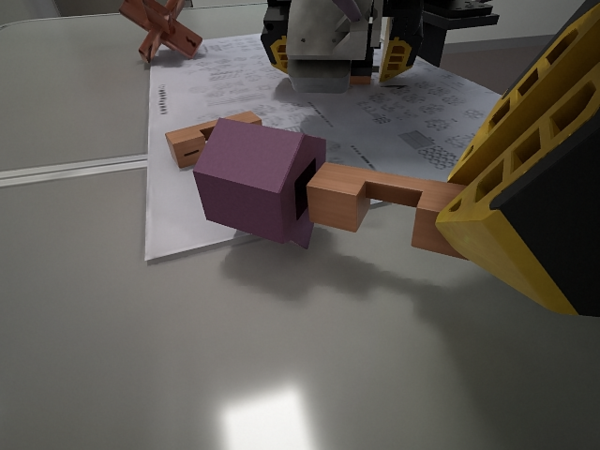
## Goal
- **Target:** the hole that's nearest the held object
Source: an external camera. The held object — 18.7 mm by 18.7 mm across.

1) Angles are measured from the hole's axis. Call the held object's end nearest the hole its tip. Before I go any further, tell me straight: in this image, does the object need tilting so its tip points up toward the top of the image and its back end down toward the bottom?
Yes
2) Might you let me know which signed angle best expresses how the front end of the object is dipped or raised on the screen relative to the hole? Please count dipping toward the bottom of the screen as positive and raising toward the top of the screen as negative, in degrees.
+2.3°
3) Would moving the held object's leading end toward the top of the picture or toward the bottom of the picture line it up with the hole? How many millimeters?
0 mm
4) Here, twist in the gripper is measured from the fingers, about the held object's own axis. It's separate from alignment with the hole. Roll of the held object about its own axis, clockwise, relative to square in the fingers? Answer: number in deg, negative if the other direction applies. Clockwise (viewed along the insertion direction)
0.1
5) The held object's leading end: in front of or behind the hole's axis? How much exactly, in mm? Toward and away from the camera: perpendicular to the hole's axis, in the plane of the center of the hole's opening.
0 mm
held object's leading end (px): (316, 191)
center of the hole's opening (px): (306, 189)
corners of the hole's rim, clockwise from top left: (315, 156), (315, 195), (296, 221), (294, 182)
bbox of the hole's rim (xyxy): [294, 156, 315, 221]
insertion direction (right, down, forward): [-0.90, -0.26, 0.34]
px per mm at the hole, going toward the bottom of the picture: 2.4
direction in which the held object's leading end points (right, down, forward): [-0.89, -0.22, 0.39]
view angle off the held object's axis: 68.4°
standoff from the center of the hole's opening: 5 mm
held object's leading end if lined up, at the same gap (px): (316, 191)
